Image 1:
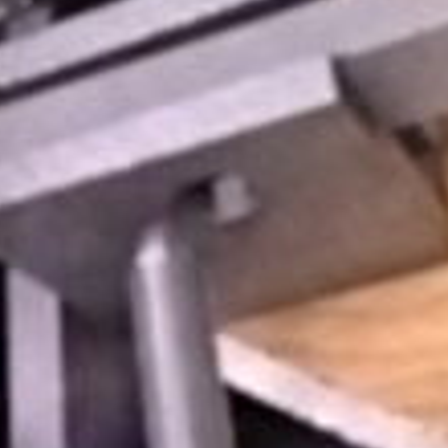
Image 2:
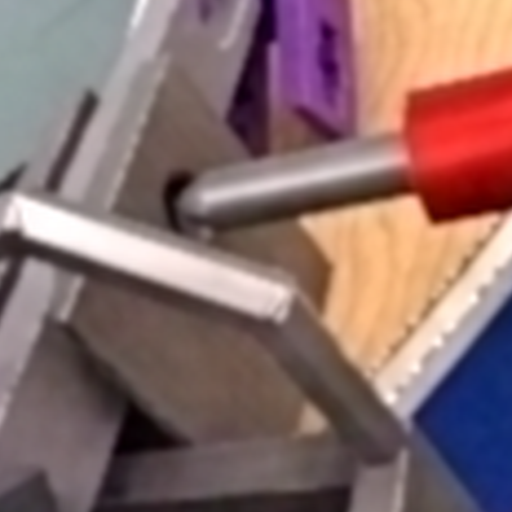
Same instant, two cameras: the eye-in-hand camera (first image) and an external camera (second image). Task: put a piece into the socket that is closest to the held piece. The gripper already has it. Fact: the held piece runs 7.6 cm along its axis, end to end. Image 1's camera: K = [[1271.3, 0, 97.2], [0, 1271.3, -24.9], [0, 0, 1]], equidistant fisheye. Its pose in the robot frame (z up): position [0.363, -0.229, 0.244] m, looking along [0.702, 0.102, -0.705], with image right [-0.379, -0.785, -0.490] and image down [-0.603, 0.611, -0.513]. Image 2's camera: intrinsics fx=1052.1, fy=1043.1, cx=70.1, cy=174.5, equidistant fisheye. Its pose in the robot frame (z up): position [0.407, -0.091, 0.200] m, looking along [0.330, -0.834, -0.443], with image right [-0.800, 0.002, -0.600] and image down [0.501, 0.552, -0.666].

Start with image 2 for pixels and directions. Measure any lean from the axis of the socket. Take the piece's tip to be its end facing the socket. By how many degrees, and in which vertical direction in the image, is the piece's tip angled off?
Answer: 3° up
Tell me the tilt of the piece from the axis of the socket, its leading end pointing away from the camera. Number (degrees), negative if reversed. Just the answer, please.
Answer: -4
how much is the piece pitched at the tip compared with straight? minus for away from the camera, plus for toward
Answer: +4°
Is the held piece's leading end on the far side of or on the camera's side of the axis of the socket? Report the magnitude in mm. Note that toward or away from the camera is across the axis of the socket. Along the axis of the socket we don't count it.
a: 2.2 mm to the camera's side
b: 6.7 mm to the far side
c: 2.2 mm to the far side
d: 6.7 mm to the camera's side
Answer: d
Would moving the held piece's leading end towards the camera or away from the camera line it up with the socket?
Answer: Away
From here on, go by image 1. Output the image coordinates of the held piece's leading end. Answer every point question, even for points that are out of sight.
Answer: (162, 229)
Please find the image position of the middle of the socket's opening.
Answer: (216, 198)
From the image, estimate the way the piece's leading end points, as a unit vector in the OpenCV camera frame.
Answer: [-0.10, -0.83, 0.54]
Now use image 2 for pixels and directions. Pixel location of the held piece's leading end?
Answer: (186, 208)
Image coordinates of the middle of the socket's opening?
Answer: (187, 207)
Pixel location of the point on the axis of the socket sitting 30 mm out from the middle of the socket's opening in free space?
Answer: (380, 154)
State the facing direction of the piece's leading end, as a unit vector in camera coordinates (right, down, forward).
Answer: [-0.79, 0.19, 0.58]
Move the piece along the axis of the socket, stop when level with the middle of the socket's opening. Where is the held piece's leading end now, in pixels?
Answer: (161, 215)
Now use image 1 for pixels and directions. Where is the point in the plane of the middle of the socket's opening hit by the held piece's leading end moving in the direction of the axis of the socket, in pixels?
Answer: (160, 196)
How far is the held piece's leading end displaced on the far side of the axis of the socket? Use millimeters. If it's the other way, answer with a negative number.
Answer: -1.8
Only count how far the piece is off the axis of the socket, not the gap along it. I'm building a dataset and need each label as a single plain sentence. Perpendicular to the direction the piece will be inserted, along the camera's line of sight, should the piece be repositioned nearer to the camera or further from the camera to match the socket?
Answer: It should be repositioned further from the camera.
